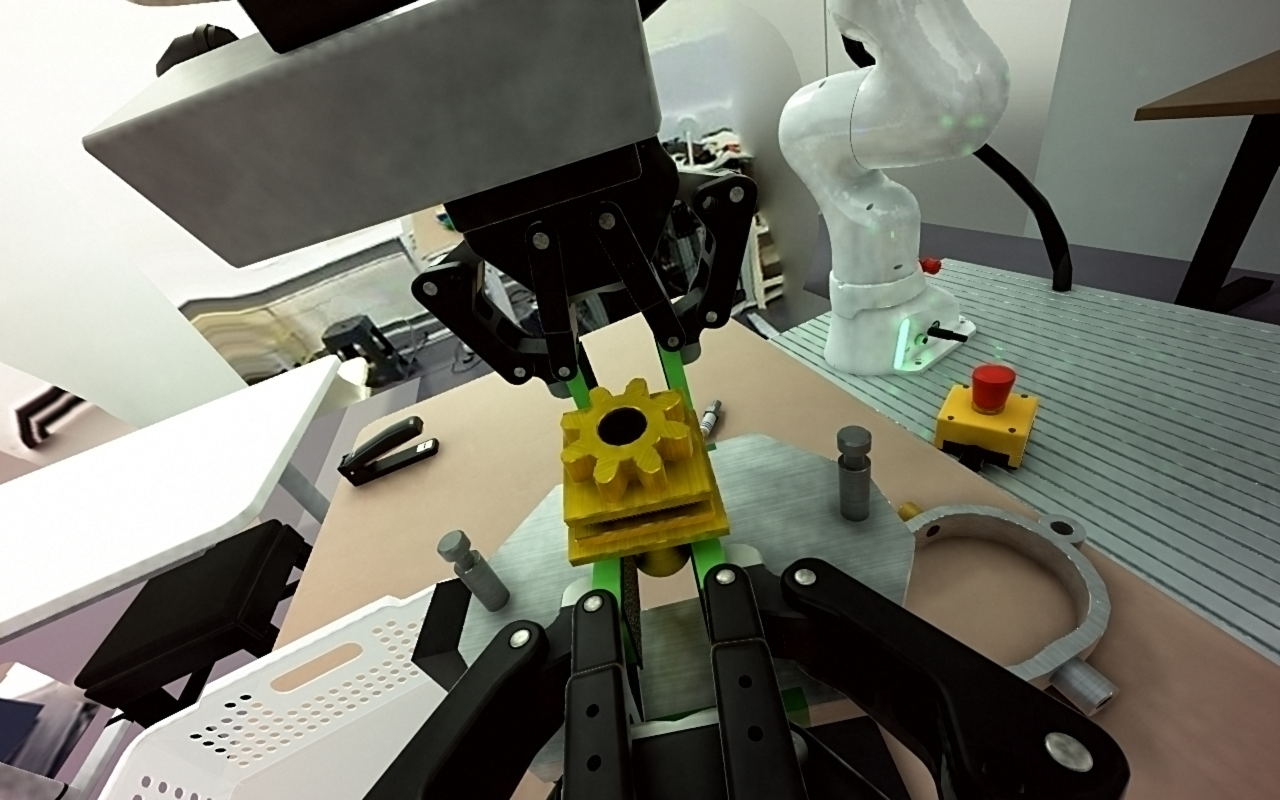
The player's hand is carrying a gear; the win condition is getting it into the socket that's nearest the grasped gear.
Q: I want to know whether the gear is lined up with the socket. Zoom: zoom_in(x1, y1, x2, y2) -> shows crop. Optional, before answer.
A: zoom_in(450, 220, 870, 640)
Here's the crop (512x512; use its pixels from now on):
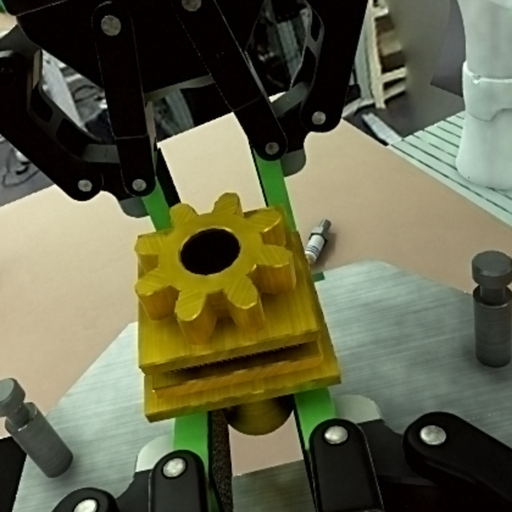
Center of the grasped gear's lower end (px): (257, 398)
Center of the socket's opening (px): (268, 410)
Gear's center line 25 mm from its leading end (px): (243, 355)
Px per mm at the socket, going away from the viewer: 2.7
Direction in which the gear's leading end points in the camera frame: [0.18, 0.68, 0.71]
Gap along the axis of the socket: 10.4 mm
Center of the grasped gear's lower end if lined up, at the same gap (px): (260, 389)
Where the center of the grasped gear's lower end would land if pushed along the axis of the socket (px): (265, 419)
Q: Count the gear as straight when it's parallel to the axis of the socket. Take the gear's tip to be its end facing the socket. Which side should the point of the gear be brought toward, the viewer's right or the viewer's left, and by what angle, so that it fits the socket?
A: The viewer's right, 2.0°
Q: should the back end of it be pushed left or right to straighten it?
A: left
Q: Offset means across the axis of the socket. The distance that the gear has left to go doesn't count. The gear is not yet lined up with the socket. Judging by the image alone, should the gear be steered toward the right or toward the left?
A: Toward the right
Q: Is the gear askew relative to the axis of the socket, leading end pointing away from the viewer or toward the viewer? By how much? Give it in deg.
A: 12.2° away
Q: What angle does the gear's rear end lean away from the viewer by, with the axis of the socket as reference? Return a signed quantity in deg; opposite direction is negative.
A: -12.2
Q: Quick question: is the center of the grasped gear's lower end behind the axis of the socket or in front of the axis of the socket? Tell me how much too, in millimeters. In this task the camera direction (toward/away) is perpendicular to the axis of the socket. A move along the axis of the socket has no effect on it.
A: 2.7 mm in front
